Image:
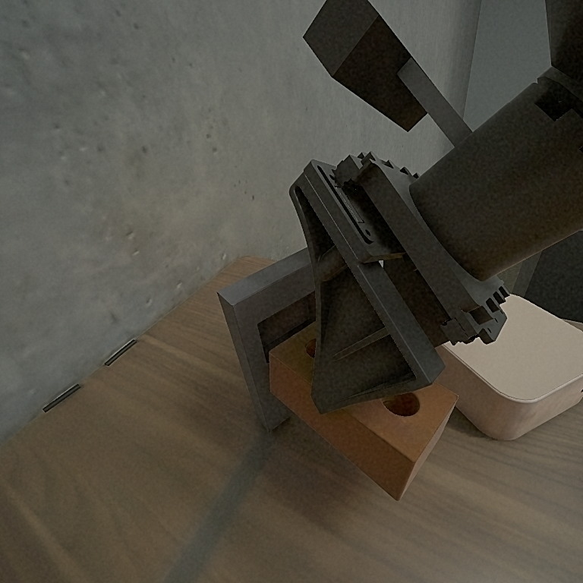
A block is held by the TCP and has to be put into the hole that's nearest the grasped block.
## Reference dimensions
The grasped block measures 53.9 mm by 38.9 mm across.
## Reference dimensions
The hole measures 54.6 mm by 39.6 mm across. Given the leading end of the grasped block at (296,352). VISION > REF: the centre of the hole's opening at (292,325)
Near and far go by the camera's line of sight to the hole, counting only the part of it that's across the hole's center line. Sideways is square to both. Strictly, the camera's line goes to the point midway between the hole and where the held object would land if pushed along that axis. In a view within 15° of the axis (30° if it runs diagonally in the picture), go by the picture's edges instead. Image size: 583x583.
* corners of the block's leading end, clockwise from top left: (267,351), (321,316), (318,354), (269,391)
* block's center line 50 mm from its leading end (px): (352,392)
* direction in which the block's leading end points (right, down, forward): [-0.71, -0.39, 0.59]
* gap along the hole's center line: 10.0 mm
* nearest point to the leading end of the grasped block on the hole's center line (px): (301,332)
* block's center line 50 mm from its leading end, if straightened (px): (345,396)
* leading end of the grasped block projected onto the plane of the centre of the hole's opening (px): (287,345)
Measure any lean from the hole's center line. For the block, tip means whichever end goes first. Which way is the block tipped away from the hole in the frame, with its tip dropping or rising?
dropping
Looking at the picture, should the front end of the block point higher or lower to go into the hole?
higher
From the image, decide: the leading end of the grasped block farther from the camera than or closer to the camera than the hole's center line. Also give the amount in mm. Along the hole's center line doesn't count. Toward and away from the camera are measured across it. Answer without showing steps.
farther, 10.5 mm
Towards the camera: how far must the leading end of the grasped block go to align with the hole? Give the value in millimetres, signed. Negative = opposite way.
+10.5
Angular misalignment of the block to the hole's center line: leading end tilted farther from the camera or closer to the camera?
closer
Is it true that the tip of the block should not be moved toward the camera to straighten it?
Yes
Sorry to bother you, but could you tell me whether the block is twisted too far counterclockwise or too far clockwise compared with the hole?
Clockwise
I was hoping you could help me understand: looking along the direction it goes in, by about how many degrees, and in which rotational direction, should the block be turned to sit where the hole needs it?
8° counterclockwise
